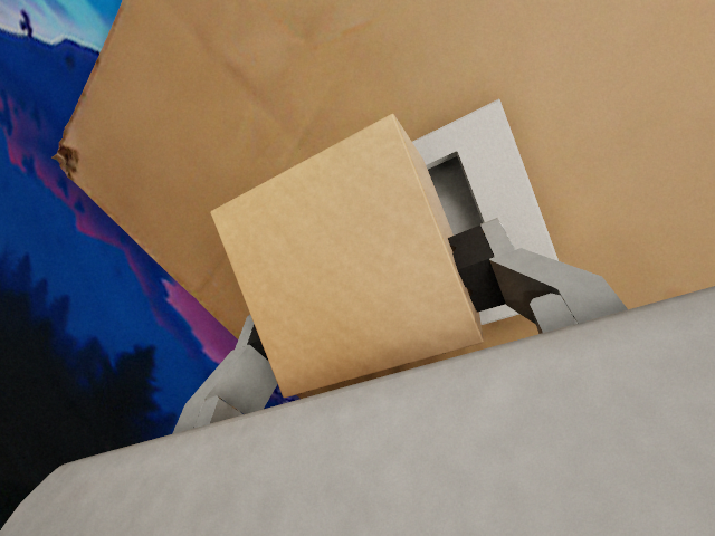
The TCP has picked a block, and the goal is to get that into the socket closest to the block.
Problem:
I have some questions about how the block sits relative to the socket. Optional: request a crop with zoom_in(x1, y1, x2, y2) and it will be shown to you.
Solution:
zoom_in(220, 30, 570, 380)
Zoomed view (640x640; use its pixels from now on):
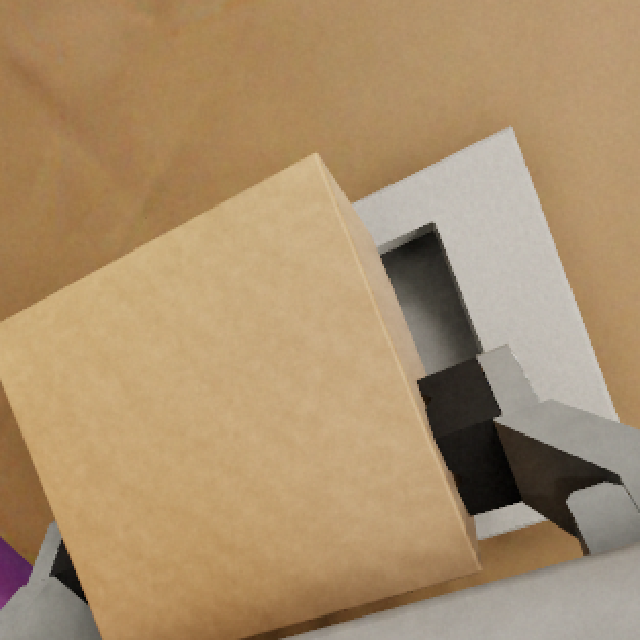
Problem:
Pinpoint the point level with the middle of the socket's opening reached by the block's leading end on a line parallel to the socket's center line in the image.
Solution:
[310, 399]
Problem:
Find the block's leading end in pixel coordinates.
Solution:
[299, 408]
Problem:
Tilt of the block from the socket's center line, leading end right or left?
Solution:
Right
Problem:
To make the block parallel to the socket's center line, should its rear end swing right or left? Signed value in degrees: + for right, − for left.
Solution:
2
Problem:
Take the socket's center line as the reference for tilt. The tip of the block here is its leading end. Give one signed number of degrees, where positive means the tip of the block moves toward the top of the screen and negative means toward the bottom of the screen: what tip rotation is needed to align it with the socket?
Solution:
5
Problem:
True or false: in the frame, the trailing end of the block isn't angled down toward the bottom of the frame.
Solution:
True
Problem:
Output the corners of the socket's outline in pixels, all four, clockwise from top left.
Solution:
[208, 324], [434, 220], [525, 460], [296, 533]
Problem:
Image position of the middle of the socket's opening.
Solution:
[359, 389]
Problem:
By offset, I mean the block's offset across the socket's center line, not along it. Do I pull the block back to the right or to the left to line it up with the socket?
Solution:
right
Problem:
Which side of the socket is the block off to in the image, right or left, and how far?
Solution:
Left, 12.4 mm
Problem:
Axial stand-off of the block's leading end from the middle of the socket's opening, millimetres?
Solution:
Can't tell exactly from nearly end-on: roughly 1 to 19 mm. A look from the side would settle it.
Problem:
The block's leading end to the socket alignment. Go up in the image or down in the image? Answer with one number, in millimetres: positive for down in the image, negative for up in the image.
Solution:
-3.0
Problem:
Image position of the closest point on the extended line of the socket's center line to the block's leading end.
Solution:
[353, 398]
